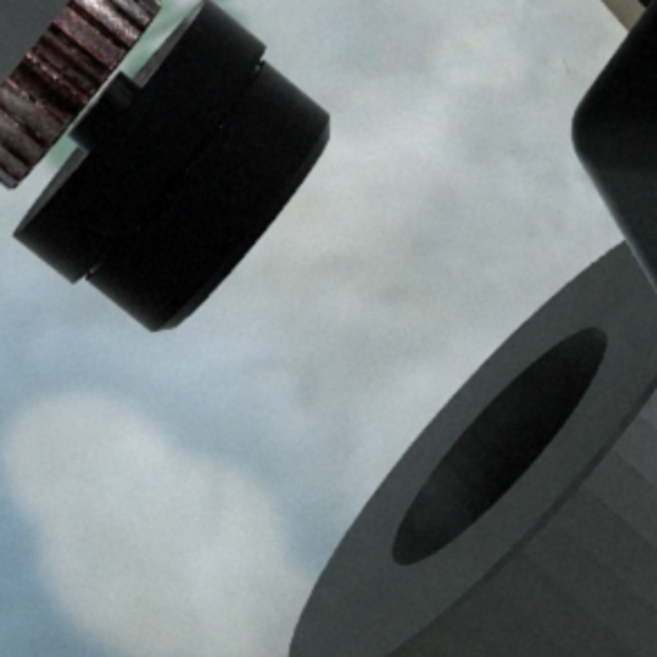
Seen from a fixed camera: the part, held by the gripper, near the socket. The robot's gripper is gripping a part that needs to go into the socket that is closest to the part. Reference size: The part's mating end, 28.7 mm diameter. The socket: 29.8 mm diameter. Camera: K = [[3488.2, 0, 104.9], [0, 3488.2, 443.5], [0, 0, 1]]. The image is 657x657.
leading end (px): (249,231)
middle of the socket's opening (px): (498,445)
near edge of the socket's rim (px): (526,470)
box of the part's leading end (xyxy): [160, 122, 340, 340]
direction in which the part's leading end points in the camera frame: [0.77, 0.62, 0.10]
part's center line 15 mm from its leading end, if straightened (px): (129,126)
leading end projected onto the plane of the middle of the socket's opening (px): (496,448)
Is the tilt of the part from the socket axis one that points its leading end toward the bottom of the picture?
no
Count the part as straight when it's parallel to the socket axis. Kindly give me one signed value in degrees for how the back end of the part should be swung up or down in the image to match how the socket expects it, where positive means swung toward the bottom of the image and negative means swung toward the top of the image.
-2°
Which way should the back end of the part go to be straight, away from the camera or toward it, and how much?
Toward the camera, 3 degrees.
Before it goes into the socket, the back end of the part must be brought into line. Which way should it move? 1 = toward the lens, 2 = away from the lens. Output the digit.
1
